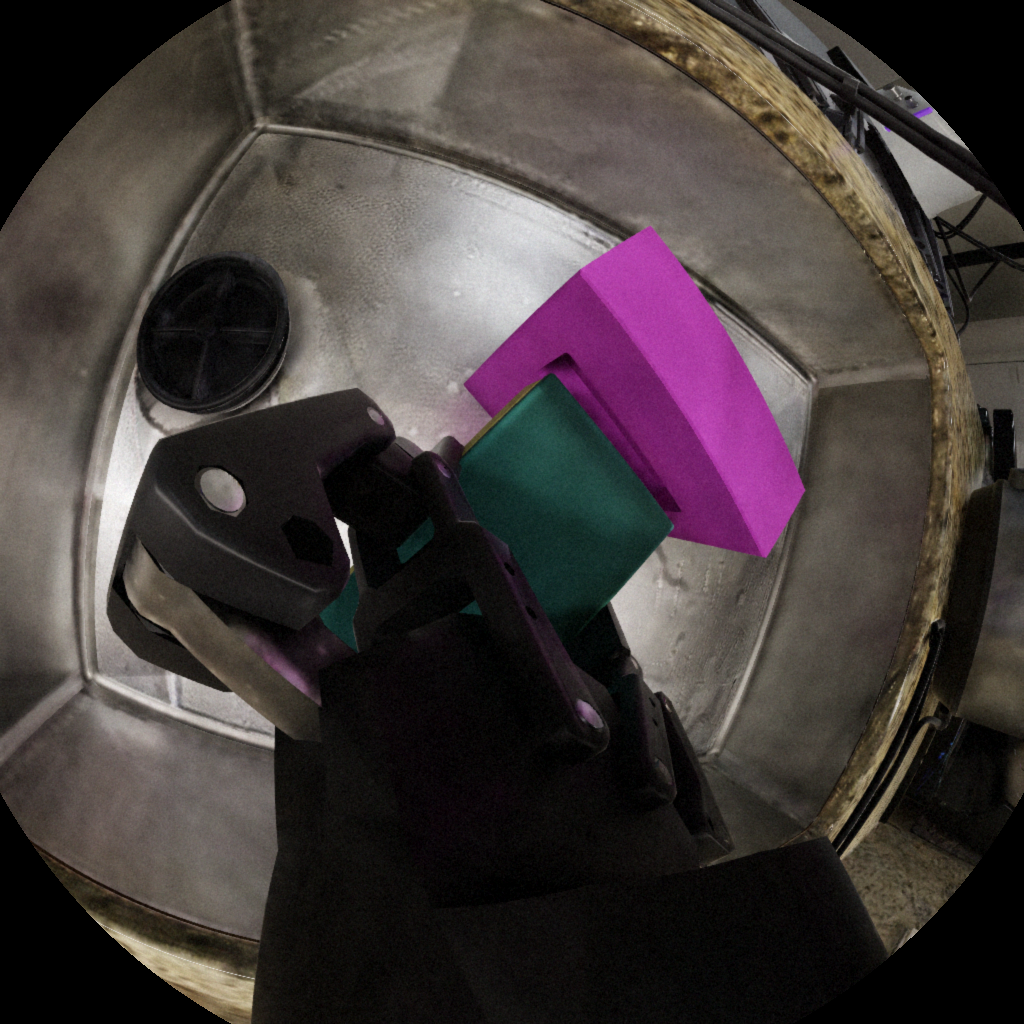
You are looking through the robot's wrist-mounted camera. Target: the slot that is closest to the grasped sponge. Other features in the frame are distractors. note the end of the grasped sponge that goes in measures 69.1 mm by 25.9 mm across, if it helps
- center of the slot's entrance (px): (611,440)
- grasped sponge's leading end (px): (604,452)
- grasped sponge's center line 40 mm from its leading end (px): (524,537)
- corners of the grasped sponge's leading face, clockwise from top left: (527,382), (553,370), (678,525), (640,513)
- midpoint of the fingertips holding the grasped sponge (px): (510,527)
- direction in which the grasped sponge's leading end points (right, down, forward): [0.69, -0.72, 0.07]
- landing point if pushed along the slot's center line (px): (615,441)
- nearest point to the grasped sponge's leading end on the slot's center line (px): (600,451)

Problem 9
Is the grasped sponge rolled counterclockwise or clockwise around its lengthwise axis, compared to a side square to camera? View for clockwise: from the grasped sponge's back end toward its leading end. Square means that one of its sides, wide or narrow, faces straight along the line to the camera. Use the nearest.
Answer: clockwise

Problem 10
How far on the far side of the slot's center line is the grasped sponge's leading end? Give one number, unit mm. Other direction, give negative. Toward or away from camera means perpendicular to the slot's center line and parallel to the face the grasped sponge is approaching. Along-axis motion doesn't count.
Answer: -2

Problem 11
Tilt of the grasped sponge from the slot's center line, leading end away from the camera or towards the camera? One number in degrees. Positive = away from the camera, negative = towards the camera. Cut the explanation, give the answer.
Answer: -6

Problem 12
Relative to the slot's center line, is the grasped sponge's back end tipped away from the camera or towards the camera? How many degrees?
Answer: away, 6°
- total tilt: 6°
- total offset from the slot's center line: 2 mm
